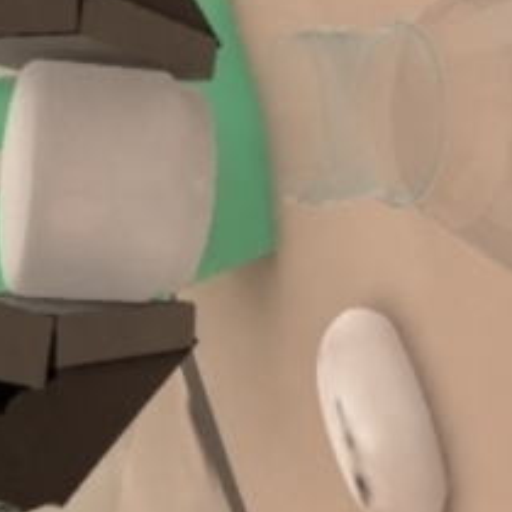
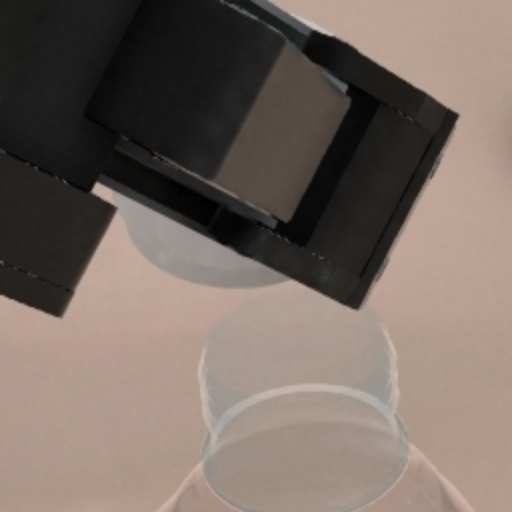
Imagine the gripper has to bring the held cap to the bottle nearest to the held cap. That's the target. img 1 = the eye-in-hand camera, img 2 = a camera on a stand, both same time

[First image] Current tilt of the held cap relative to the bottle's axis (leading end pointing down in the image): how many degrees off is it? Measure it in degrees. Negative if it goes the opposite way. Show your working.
Leading end at (183, 188)
20 mm back along its center line: (45, 178)
If it were straight, that would be at (46, 199)
The difference has a component of 21.0 px up in the image
At about 7.46 px/mm, that's 21.0 / 7.46 = 2.8 mm
Its rear end leans asin(2.8 / 20) = 8° that way, so its leading end points down in the image
Answer: 8
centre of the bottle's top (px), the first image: (299, 116)
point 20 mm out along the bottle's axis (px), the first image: (170, 122)
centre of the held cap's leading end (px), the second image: (233, 220)
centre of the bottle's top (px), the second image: (296, 356)
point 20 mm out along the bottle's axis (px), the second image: (285, 233)
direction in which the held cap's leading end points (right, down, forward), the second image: [-0.08, 0.78, 0.63]
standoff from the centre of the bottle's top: 18.5 mm
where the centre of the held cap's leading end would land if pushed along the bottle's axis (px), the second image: (245, 333)
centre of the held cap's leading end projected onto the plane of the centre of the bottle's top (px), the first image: (300, 180)
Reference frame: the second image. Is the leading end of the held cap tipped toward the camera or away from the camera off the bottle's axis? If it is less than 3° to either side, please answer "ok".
away
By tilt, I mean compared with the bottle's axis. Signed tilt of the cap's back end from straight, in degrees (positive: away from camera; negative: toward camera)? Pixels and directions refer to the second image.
-5°
